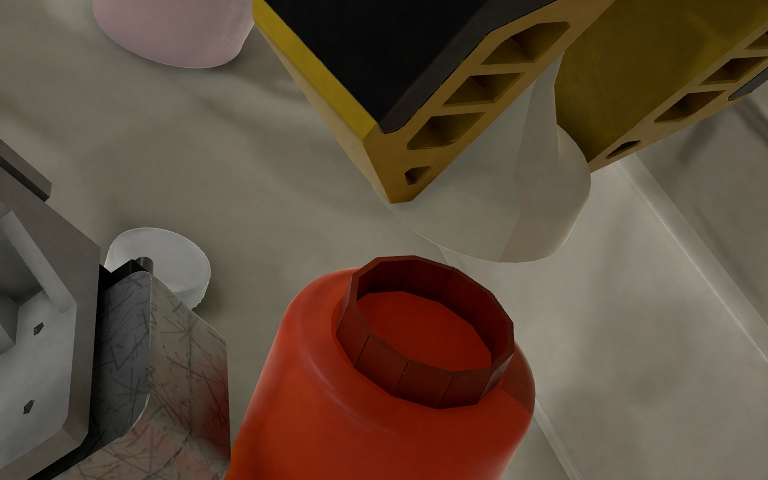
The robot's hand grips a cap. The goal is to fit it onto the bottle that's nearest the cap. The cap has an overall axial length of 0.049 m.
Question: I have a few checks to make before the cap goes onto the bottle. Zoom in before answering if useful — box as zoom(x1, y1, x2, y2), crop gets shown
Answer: zoom(230, 40, 660, 470)
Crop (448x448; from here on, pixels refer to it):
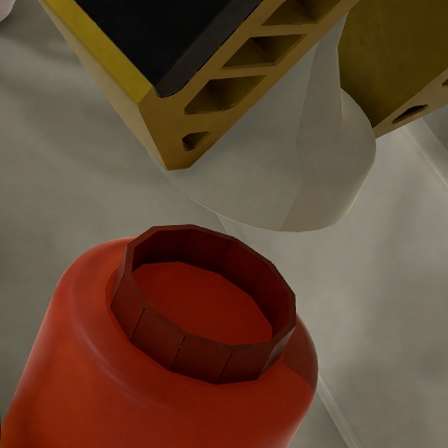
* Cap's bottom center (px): (246, 161)
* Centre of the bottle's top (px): (212, 283)
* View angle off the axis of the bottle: 54 degrees
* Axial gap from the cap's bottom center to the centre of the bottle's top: 26.0 mm
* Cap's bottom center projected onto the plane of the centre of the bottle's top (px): (195, 268)
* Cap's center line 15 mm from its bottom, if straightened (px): (278, 93)

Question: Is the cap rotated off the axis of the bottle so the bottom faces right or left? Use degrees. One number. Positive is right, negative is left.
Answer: +1

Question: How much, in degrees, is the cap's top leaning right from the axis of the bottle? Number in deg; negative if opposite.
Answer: -1

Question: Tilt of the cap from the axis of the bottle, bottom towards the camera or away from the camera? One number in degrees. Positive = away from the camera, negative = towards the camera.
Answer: 0

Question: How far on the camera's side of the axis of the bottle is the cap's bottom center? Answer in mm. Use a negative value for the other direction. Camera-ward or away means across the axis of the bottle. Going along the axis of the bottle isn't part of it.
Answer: -2.2
